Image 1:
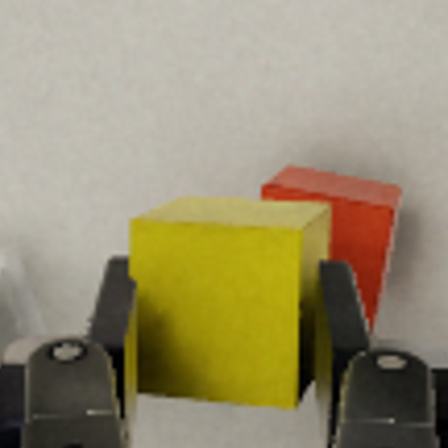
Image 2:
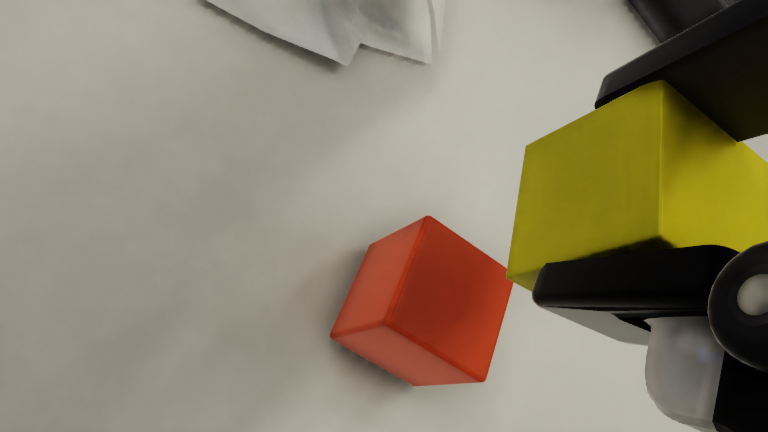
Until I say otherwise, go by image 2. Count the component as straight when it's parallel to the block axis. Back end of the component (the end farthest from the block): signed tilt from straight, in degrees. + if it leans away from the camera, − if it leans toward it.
2°
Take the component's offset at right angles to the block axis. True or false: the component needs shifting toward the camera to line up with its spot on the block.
True
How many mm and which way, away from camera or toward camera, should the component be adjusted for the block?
7 mm toward the camera.
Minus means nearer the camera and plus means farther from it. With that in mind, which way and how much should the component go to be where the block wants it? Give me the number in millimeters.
-7 mm
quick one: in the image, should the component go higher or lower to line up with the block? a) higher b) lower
b
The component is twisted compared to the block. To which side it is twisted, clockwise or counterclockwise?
Counterclockwise
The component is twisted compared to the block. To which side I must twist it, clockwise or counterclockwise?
Clockwise
